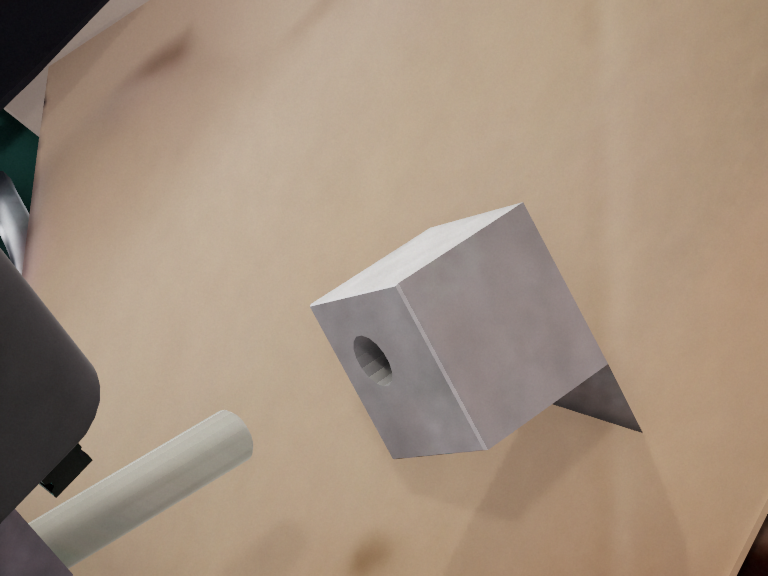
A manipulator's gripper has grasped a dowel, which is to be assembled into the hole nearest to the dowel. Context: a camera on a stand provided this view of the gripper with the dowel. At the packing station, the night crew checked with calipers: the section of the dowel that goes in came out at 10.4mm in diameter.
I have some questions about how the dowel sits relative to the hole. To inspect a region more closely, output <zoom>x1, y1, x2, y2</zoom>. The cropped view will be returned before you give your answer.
<zoom>0, 136, 440, 576</zoom>
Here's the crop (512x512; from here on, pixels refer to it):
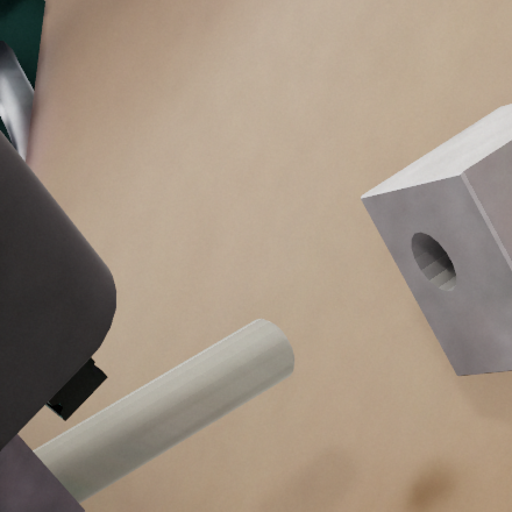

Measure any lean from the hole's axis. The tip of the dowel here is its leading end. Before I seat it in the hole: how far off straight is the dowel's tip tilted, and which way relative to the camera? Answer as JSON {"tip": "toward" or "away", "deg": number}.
{"tip": "away", "deg": 2}

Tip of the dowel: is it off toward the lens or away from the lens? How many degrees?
Away from the lens, 2°

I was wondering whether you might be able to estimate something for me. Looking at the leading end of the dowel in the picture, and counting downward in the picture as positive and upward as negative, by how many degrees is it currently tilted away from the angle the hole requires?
+2°

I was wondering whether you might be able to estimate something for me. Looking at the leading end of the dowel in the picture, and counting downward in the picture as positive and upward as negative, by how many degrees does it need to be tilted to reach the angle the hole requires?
-2°

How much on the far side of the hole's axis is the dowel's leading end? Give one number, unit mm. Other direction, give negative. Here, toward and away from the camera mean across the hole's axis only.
+2.2

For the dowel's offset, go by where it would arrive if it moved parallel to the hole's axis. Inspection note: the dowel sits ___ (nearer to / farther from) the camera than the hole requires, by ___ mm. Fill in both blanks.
Farther from, 2.2 mm

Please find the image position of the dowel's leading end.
(278, 344)

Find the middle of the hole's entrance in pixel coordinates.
(433, 261)

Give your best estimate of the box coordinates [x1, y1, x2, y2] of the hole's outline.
[411, 232, 456, 291]

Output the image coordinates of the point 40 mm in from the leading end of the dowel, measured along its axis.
(74, 466)

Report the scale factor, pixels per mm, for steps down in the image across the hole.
6.0

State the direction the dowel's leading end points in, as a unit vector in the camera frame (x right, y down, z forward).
[0.75, -0.43, 0.50]

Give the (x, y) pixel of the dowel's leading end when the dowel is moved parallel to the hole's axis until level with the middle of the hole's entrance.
(419, 251)

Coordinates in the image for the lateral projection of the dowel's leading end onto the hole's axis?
(292, 356)
